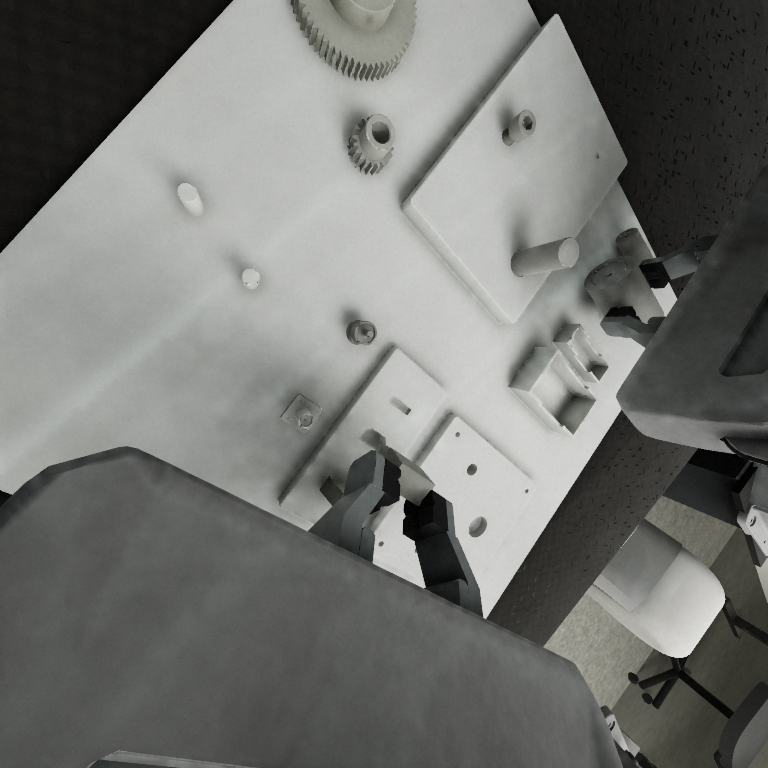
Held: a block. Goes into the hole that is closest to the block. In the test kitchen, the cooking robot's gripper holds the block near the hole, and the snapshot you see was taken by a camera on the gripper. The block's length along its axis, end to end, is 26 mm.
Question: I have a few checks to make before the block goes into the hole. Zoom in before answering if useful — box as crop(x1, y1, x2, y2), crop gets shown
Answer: crop(320, 400, 430, 510)
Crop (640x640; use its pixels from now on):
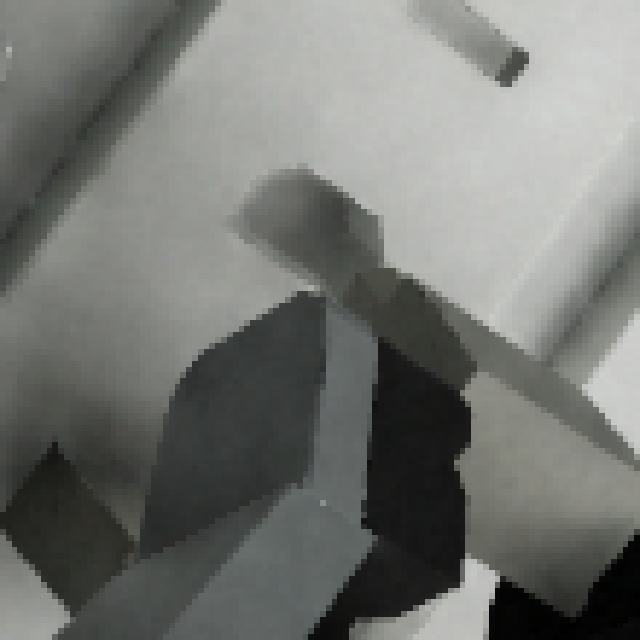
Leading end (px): (413, 335)
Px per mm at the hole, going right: 8.9
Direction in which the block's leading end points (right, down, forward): [-0.31, -0.25, 0.92]
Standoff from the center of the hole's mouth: 36.8 mm
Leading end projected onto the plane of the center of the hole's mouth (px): (276, 201)
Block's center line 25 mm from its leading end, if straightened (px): (545, 462)
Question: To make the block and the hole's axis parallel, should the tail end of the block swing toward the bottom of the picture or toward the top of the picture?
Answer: Up
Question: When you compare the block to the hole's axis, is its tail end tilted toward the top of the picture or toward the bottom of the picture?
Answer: Down
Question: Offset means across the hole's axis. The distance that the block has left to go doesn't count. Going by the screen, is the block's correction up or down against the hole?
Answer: The correction is down on the screen.
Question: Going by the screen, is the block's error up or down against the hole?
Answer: The error is up on the screen.
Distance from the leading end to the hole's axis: 5.9 mm
